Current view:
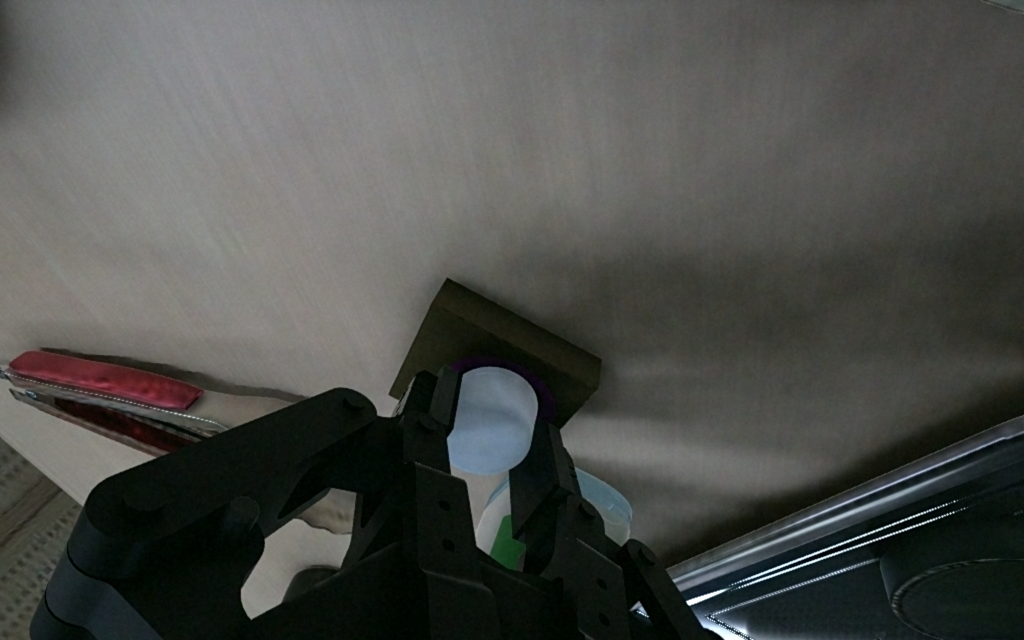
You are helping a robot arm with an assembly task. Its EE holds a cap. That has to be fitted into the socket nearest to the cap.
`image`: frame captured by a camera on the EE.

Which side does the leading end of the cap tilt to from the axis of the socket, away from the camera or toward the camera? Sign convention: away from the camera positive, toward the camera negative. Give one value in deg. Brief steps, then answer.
Leading end at (492, 404)
20 mm back along its center line: (486, 442)
If it were straight, that would be at (477, 448)
The difference has a component of 7.8 px toward the camera
At about 1.91 px/mm, that's 7.8 / 1.91 = 4.1 mm
Its tail end leans asin(4.1 / 20) = 12° that way, so its leading end points away from the camera
Answer: +12
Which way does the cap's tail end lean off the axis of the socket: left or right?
Right
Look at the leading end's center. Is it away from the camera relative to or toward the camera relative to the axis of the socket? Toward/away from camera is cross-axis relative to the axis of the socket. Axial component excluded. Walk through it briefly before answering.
Leading end at (492, 404), socket at (496, 401)
Gap along the axis ≈ 5.3 mm
Pushed straight in, it lands at (496, 393)
Its miss has a component of 7.5 px toward the camera
Scale that way ≈ 1.85 px/mm
Offset = 7.5 / 1.85 = 4.1 mm
Answer: Toward
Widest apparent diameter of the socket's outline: 96 px
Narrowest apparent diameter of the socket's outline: 63 px
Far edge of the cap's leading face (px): (482, 437)
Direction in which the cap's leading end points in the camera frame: [0.06, -0.46, 0.89]
